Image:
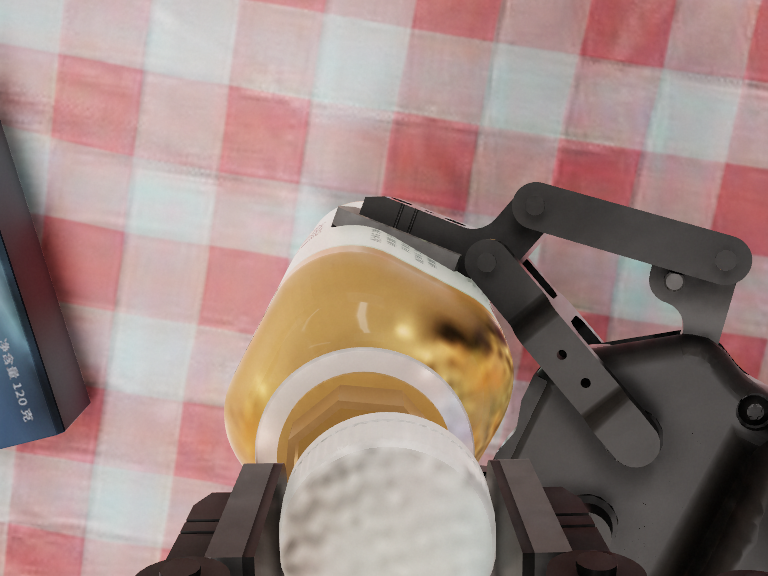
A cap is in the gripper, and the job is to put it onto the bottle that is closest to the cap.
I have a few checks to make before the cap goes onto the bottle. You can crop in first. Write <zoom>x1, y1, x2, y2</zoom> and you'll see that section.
<zoom>210, 246, 540, 576</zoom>
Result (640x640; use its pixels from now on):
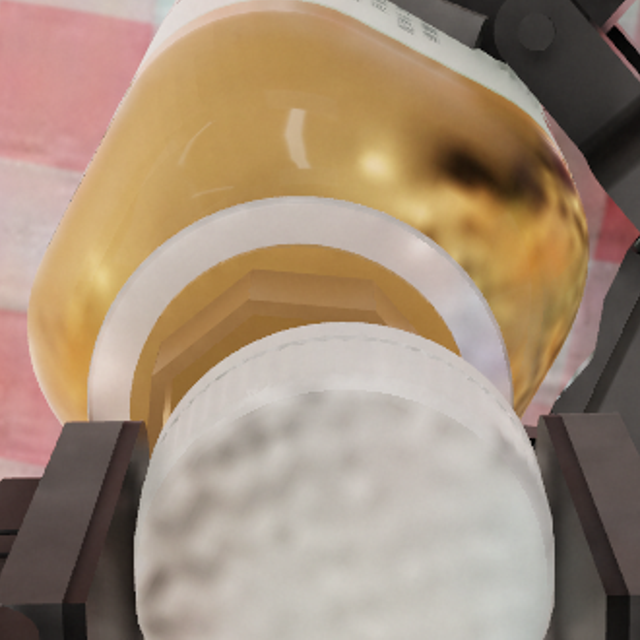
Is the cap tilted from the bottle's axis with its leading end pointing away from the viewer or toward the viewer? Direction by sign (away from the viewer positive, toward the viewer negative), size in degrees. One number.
0
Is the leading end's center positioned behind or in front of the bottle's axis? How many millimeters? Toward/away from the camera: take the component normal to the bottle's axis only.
behind, 2.8 mm
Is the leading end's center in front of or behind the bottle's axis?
behind
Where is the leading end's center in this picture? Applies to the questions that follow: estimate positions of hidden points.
[343, 511]
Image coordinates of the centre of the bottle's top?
[297, 449]
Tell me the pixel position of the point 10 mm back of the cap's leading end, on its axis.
[344, 563]
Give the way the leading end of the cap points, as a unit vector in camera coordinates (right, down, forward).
[0.00, -0.19, 0.98]
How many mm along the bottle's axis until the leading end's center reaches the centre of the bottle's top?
7.2 mm
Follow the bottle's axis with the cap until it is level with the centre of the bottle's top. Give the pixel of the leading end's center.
[343, 479]
